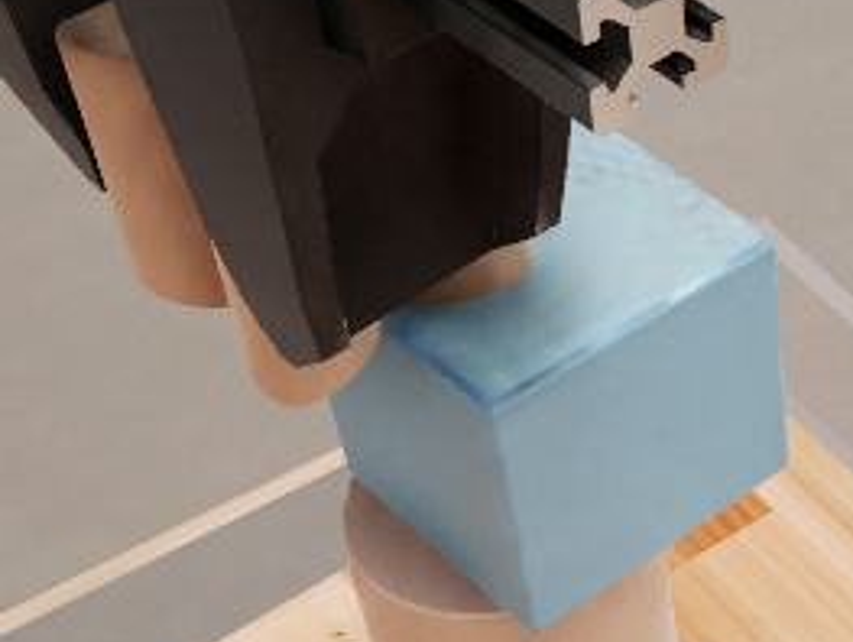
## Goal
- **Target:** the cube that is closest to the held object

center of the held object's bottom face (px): (334, 264)
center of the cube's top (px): (531, 238)
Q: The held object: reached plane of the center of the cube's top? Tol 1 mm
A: yes
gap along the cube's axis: 1 mm
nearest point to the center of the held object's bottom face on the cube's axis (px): (530, 233)
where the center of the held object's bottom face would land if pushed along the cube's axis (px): (336, 269)
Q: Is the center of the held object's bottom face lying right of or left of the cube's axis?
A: left
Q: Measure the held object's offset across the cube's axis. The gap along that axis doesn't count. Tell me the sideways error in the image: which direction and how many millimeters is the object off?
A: Left, 16 mm
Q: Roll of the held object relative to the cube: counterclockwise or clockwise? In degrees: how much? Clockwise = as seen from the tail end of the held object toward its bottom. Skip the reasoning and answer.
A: counterclockwise, 2°
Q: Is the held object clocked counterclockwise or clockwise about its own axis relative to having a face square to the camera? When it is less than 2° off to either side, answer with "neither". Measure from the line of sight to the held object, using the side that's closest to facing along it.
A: counterclockwise
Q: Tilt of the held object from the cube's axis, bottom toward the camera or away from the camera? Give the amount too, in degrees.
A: away, 1°
